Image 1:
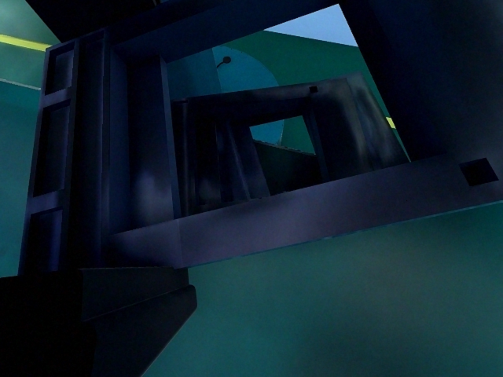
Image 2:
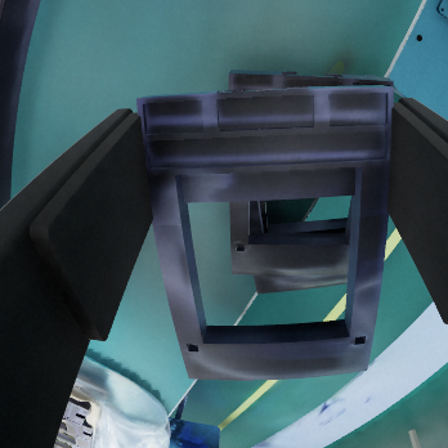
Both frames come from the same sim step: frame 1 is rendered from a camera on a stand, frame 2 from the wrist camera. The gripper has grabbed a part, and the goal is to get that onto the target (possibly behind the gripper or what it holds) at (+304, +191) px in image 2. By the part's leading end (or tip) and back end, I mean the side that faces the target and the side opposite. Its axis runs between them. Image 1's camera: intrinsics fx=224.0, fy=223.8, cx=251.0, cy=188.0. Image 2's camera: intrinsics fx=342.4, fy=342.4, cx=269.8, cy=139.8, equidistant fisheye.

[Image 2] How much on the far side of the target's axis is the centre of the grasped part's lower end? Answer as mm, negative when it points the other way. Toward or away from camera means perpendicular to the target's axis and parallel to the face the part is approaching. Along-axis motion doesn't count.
-5.0

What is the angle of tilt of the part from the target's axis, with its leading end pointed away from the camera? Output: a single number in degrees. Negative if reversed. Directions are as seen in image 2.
9

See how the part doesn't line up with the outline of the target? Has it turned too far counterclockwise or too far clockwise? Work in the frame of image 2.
counterclockwise

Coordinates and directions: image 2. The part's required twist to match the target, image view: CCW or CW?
CW

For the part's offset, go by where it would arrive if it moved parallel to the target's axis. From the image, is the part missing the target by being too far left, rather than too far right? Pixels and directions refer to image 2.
Yes
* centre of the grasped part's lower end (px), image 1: [245, 113]
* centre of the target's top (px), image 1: [256, 147]
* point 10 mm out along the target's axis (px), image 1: [256, 133]
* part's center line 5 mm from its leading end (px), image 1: [239, 97]
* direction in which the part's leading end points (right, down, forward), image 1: [0.20, 0.27, 0.94]
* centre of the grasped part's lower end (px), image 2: [272, 254]
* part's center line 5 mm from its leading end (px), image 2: [272, 264]
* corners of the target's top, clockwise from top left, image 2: [227, 72], [394, 80], [358, 274], [230, 274]
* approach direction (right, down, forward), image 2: [-0.01, -0.36, 0.93]
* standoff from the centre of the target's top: 37.5 mm
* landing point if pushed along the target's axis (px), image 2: [270, 183]
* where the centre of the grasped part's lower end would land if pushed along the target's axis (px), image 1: [252, 178]
